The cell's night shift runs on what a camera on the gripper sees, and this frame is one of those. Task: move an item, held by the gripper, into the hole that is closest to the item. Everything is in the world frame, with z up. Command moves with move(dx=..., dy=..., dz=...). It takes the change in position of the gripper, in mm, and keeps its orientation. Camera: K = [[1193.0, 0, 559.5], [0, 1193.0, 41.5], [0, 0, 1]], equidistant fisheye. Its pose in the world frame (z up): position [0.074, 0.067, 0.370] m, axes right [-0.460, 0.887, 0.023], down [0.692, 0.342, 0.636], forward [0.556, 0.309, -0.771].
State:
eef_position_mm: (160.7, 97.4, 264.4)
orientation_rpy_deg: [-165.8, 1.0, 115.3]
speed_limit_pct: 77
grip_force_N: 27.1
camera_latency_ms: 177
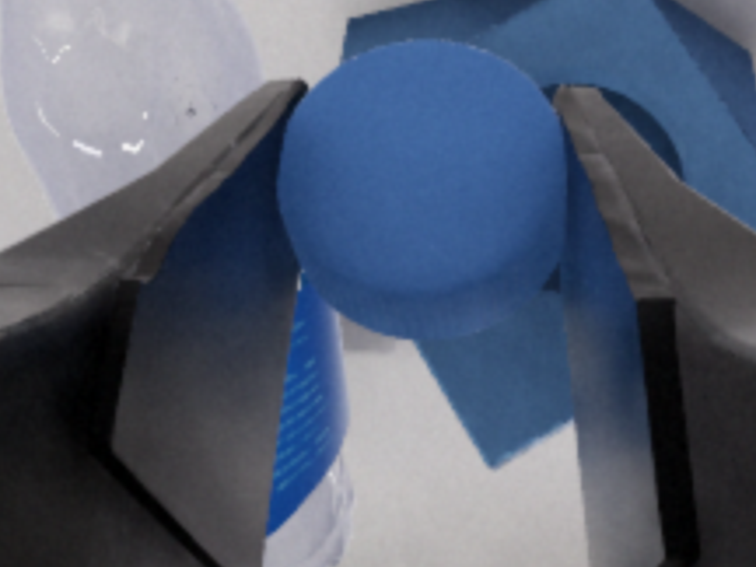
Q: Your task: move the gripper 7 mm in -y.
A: move(dx=0.0, dy=-7.0, dz=0.0)
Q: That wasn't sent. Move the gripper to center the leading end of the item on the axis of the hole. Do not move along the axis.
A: move(dx=-15.0, dy=12.7, dz=-13.7)
